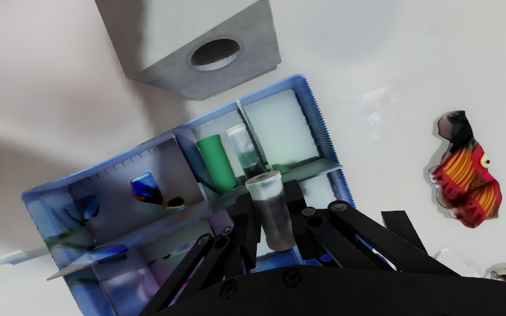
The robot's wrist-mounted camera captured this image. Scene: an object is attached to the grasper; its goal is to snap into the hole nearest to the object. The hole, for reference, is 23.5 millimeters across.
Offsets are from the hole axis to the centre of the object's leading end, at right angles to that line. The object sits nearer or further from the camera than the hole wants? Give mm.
Further, 5.5 mm.

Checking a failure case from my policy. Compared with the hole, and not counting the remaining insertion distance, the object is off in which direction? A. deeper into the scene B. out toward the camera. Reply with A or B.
A

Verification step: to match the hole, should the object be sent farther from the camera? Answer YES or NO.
NO
